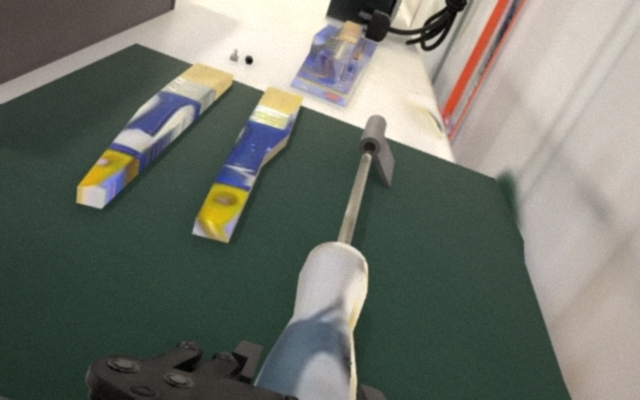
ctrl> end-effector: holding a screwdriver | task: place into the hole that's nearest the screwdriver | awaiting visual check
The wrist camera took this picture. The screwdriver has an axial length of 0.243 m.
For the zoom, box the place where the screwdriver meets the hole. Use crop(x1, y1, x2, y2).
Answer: crop(330, 120, 430, 220)
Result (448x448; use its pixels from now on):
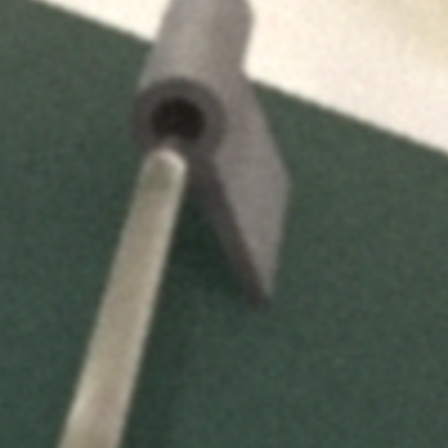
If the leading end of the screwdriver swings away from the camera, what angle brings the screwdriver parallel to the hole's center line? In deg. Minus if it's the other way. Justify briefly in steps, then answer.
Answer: If it were straight, the screwdriver would be seen about 24° from end-on
It's seen about 25° from end-on
Its back end leans 25 - 24 = 1° farther from the camera, so its leading end points closer to the camera
Answer: 1
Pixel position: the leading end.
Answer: (172, 141)
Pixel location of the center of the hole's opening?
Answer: (178, 122)
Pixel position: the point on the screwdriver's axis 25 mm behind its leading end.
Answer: (153, 218)
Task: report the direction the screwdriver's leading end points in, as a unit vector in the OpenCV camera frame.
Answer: [0.19, -0.50, 0.85]
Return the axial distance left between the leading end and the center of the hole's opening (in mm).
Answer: 3.1
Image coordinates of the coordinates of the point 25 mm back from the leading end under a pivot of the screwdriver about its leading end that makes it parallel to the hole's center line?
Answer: (150, 214)
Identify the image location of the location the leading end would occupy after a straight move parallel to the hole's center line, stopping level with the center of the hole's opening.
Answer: (174, 132)
